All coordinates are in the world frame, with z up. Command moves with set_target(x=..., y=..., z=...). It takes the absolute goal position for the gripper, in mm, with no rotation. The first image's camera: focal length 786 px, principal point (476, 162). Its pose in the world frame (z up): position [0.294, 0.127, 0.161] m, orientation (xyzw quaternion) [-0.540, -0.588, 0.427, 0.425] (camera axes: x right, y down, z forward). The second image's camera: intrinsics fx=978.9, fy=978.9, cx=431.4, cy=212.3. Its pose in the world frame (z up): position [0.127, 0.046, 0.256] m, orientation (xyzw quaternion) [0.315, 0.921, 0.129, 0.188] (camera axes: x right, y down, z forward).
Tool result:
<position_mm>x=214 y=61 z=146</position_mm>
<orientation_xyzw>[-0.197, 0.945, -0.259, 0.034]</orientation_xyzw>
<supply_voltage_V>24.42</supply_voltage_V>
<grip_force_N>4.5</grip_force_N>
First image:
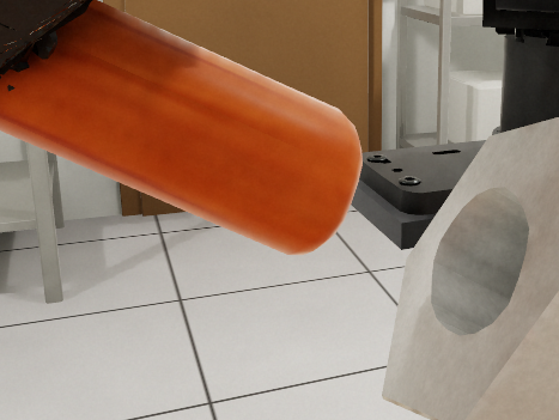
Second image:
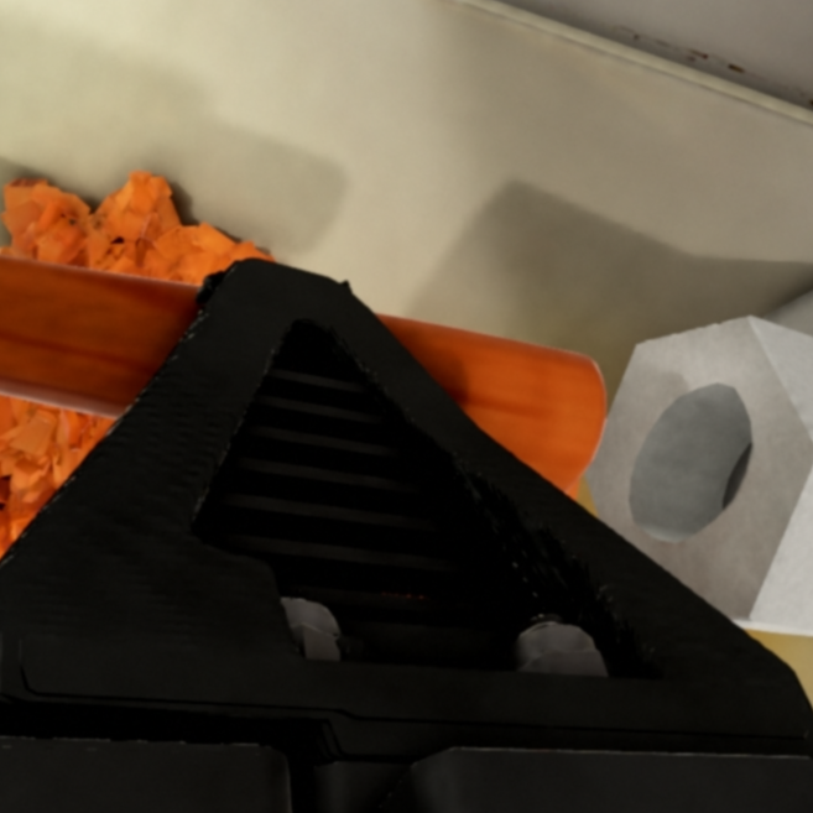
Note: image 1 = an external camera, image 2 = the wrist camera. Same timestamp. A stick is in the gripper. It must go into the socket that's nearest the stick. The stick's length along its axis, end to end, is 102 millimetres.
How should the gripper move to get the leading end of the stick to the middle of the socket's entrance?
set_target(x=207, y=80, z=134)
